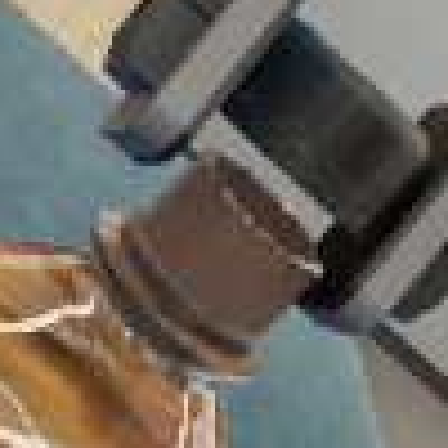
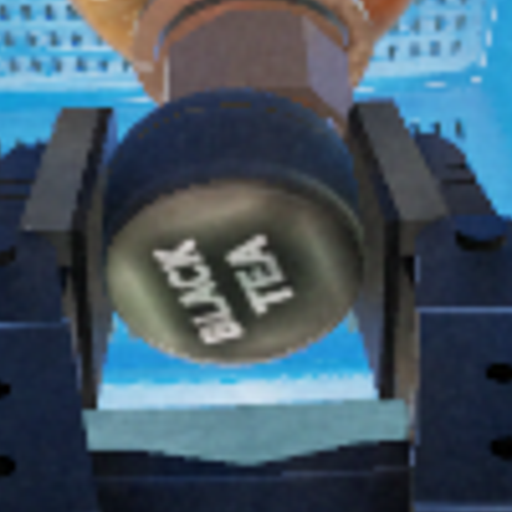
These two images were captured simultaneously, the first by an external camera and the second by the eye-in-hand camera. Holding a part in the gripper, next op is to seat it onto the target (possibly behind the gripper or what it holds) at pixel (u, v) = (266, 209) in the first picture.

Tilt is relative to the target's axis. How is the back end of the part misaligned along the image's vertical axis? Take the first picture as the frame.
Tilted up
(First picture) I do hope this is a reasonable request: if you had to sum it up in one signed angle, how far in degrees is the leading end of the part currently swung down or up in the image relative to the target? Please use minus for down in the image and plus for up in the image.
-3°
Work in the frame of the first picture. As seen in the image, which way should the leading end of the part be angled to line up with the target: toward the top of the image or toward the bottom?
top
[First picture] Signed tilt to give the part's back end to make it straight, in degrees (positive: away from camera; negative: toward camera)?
-11°
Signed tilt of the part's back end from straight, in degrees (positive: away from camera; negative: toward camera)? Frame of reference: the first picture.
+11°
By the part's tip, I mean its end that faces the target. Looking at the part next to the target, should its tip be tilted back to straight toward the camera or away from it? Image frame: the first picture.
Its tip should be tilted back away from the camera.
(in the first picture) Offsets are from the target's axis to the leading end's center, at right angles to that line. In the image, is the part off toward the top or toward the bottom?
Top
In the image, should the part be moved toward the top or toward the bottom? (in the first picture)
Bottom
